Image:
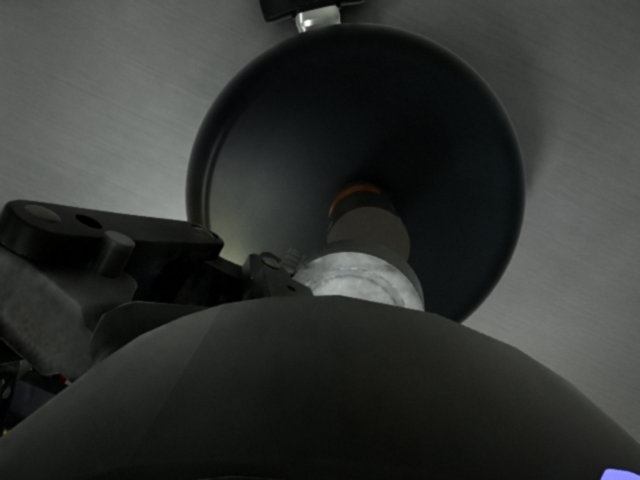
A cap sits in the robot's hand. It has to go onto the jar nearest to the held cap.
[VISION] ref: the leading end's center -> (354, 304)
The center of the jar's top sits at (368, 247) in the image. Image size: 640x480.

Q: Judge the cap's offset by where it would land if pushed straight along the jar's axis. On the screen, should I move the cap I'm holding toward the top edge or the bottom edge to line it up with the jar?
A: bottom
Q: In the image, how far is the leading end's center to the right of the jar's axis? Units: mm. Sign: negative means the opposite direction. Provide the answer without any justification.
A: -9
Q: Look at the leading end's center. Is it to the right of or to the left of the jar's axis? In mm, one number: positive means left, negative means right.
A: +9
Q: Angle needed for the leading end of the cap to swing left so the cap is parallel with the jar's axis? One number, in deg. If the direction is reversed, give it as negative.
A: +6
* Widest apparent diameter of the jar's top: 84 px
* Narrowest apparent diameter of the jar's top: 80 px
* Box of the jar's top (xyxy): [326, 206, 410, 287]
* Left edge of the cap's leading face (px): (286, 300)
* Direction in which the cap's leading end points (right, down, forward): [0.15, -0.28, 0.95]
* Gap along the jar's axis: 101 mm
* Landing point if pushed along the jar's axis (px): (349, 227)
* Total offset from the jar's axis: 14 mm
